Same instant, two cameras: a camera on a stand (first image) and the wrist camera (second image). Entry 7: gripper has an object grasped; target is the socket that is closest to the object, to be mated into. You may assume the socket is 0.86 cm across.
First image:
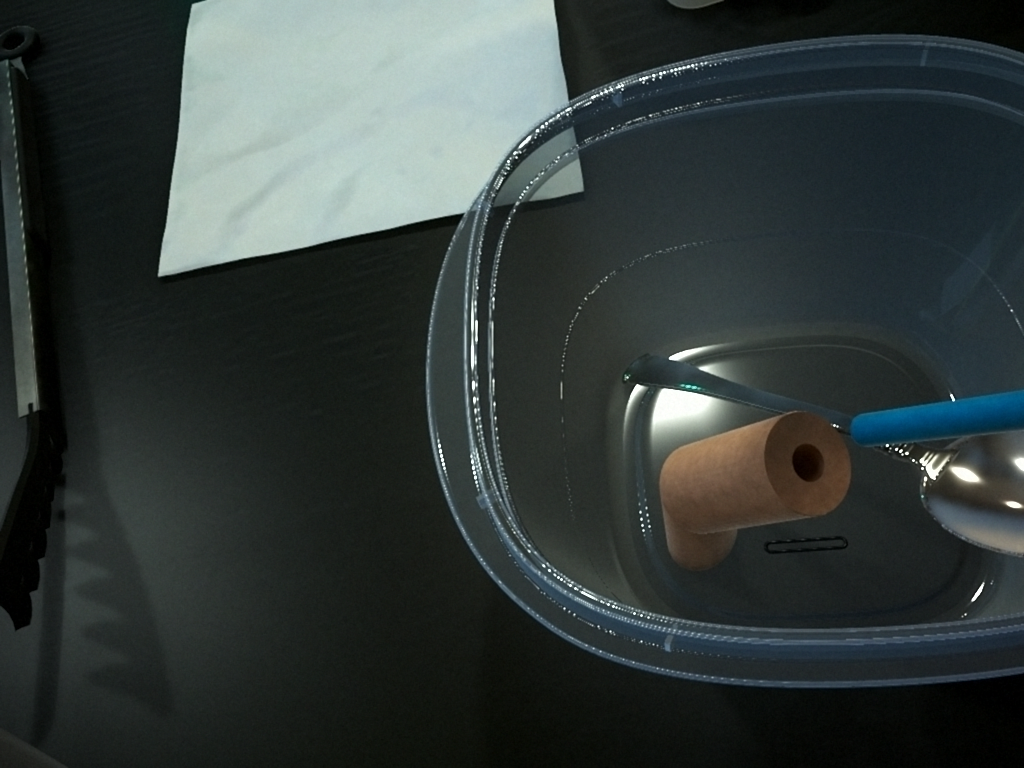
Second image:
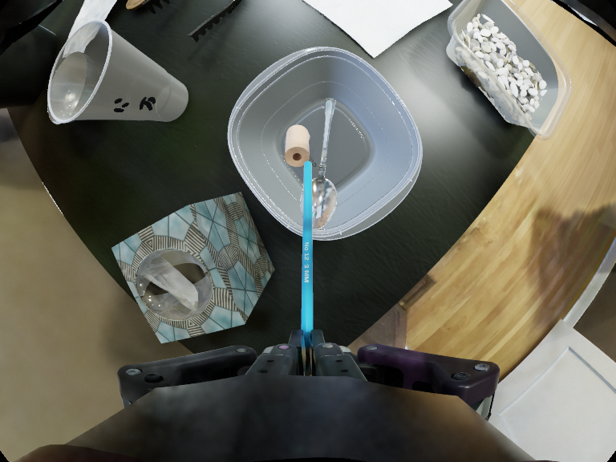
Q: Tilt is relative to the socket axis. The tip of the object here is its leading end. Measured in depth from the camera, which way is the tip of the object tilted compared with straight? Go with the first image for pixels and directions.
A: Toward the camera
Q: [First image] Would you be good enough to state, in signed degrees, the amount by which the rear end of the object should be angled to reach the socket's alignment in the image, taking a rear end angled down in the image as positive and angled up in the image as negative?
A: -5.4°
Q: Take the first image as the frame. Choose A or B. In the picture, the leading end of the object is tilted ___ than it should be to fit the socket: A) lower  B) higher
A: B
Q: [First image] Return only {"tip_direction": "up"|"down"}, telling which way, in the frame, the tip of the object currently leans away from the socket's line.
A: {"tip_direction": "up"}
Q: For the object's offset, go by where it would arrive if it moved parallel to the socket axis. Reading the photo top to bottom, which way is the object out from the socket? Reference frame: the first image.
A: Toward the top
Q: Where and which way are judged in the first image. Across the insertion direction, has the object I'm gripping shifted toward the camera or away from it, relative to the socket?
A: It has shifted away from the camera.
